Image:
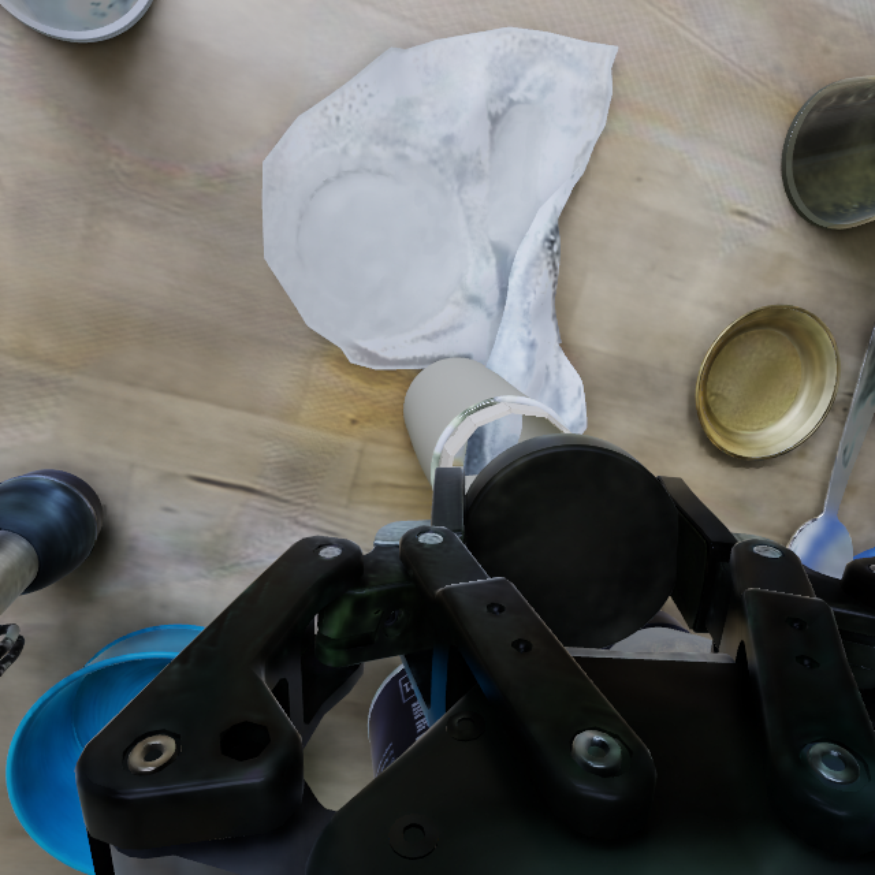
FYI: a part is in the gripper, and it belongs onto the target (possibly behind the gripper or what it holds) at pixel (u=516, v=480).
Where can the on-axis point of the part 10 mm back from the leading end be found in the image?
(568, 548)

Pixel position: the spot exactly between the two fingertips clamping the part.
(552, 502)

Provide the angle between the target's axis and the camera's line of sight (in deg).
25 degrees

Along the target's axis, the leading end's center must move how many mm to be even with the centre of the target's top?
39 mm

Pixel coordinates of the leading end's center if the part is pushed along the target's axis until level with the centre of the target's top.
(514, 481)

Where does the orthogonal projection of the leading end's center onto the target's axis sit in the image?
(562, 531)

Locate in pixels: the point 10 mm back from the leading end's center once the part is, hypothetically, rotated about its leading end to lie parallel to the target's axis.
(576, 550)
